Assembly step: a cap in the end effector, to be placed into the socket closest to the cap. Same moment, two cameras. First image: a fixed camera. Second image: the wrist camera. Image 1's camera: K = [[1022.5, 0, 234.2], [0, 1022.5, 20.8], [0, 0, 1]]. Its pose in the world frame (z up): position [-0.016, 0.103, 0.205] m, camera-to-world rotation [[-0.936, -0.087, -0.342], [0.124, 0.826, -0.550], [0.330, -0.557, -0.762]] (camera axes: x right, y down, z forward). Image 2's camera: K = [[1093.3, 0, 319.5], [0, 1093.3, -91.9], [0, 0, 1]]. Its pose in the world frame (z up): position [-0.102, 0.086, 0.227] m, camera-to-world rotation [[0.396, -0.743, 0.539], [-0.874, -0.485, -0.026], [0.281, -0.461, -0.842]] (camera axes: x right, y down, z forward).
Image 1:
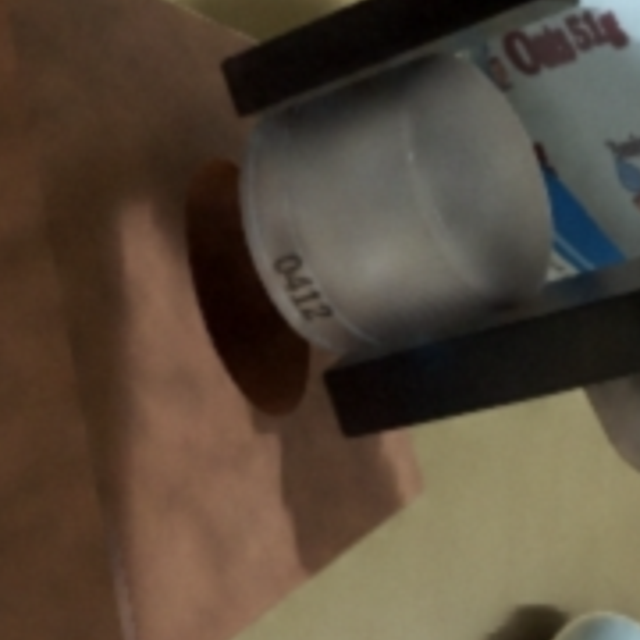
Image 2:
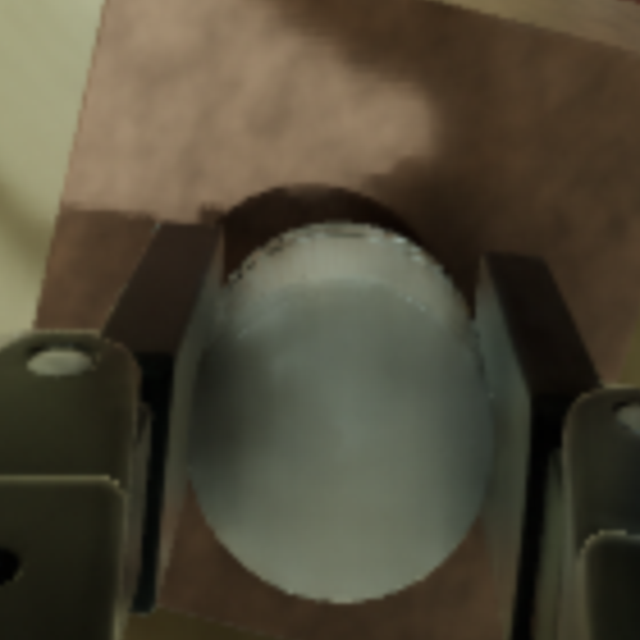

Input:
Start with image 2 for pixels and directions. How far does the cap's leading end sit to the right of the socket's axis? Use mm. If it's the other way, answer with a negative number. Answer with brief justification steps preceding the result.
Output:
Leading end at (340, 367), socket at (312, 308)
Gap along the axis ≈ 12.0 mm
Pushed straight in, it lands at (344, 312)
Its miss has a component of 32.1 px to the right
Scale that way ≈ 7.96 px/mm
Offset = 32.1 / 7.96 = 4.0 mm
Answer: +4.0

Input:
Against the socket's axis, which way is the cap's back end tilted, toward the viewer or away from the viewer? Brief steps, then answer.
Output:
If it were straight, the cap would be seen about 32° from end-on
It's seen about 15° from end-on
Its back end leans 32 - 15 = 17° toward the viewer, so its leading end points away from the viewer
Answer: toward
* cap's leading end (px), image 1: (326, 224)
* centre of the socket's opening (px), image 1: (252, 281)
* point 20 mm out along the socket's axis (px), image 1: (396, 237)
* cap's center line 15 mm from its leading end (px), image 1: (426, 192)
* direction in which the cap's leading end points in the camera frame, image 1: [-0.72, 0.37, 0.58]
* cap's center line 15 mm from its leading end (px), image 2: (339, 409)
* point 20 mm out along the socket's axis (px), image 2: (300, 404)
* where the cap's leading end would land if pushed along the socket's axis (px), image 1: (242, 251)
